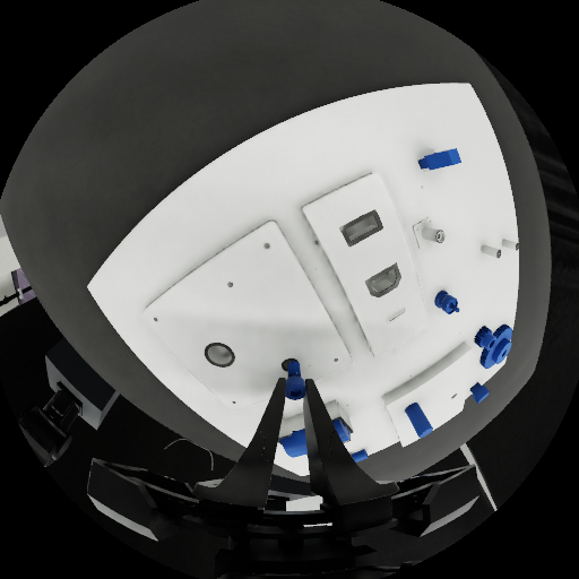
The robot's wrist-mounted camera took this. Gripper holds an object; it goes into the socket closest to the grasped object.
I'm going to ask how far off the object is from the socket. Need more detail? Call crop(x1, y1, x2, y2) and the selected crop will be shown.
crop(210, 320, 330, 440)
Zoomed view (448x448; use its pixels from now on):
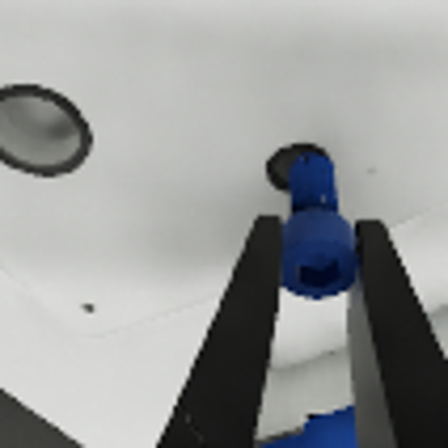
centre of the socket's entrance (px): [299, 169]
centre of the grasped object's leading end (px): [311, 169]
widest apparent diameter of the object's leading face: 45 px
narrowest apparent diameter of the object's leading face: 36 px
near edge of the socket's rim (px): [297, 152]
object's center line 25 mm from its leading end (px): [318, 256]
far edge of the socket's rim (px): [301, 186]
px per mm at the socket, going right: 5.4
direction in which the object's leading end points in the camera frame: [-0.03, -0.23, 0.97]
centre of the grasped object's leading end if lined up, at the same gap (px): [299, 172]
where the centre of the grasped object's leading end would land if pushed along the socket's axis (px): [311, 166]
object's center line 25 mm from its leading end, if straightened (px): [322, 270]
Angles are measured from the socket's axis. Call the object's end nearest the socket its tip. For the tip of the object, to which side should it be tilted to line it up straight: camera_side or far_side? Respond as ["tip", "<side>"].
["tip", "camera_side"]
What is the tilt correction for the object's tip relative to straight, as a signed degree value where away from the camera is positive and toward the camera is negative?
-8°
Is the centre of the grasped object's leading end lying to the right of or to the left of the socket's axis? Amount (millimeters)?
right, 2.2 mm
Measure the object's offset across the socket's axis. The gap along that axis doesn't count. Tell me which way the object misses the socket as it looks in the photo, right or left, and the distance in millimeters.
Right, 2.2 millimeters
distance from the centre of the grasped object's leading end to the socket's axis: 2.2 mm
